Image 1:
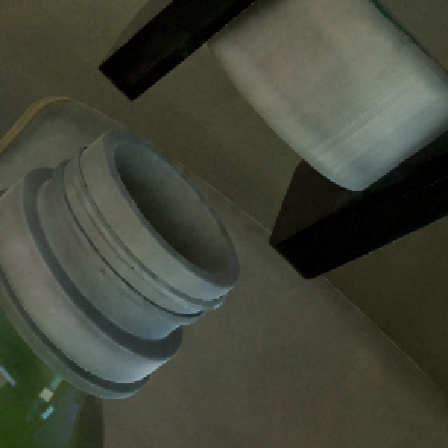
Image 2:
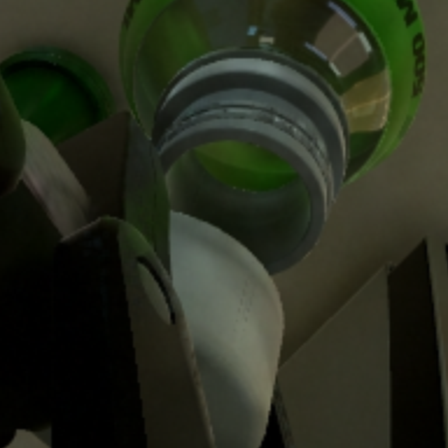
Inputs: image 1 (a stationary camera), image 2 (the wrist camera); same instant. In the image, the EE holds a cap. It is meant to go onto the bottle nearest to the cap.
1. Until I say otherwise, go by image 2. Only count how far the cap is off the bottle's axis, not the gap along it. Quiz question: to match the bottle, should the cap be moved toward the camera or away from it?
Toward it
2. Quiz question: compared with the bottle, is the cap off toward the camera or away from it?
Away from it
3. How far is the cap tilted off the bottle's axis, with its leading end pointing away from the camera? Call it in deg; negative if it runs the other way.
0
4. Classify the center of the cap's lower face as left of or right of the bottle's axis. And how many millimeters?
5.2 mm left
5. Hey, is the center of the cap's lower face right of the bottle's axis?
No
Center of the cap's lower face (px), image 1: [277, 102]
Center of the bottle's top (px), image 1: [172, 203]
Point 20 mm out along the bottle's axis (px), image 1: [292, 108]
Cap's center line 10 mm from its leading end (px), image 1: [339, 52]
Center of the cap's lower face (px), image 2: [162, 305]
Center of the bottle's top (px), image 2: [234, 209]
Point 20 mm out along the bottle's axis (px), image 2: [208, 304]
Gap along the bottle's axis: 17.8 mm
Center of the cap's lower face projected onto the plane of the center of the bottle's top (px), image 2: [191, 222]
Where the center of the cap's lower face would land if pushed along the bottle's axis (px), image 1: [176, 183]
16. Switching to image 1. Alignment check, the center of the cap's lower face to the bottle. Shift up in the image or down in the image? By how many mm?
1.7 mm down
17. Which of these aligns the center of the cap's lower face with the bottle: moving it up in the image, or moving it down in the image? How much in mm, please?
1.7 mm down
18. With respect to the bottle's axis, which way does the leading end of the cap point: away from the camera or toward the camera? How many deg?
0 deg
